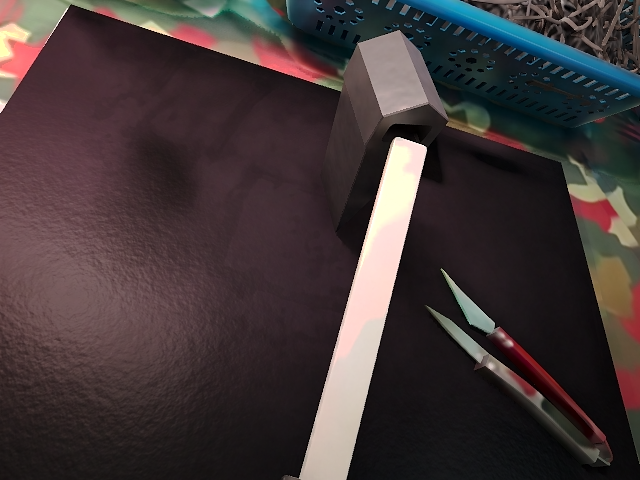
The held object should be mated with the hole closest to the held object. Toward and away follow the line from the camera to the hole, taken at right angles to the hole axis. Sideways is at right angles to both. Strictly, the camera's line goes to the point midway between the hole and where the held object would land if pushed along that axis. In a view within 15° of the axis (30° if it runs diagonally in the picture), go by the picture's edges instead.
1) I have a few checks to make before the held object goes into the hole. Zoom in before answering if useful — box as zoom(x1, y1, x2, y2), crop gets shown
zoom(350, 50, 550, 250)
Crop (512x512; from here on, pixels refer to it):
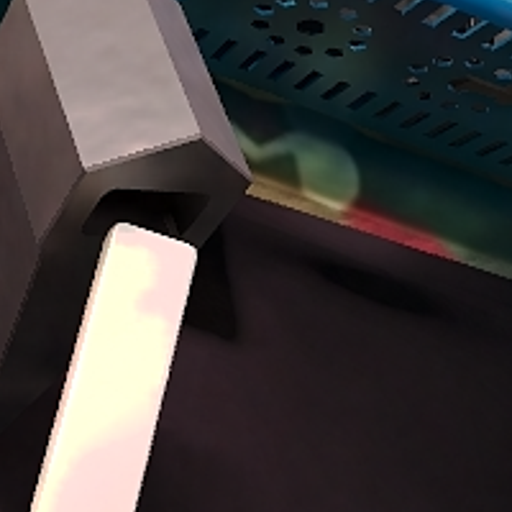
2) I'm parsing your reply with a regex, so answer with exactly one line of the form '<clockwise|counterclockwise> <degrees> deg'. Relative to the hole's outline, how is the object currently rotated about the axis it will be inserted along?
counterclockwise 11.1 deg
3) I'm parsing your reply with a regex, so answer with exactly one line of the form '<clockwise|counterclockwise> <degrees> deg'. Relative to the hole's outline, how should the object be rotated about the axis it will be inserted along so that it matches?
clockwise 11.1 deg
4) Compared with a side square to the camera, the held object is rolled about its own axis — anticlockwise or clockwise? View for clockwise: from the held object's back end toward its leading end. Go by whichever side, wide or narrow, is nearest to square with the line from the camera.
clockwise
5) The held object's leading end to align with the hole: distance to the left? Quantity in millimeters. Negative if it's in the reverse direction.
-0.2
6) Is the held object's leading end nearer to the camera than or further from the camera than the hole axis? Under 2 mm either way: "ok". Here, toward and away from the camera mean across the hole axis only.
ok
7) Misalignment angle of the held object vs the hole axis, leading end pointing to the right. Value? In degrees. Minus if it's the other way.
28.6
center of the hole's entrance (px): (145, 214)
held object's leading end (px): (152, 239)
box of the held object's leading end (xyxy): [105, 216, 201, 262]
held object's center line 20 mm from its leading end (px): (118, 373)
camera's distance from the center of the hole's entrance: 16.4 cm
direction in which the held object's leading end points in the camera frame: [0.28, -0.91, 0.31]
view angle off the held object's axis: 57.7 deg
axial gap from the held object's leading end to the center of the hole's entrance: 4.3 mm
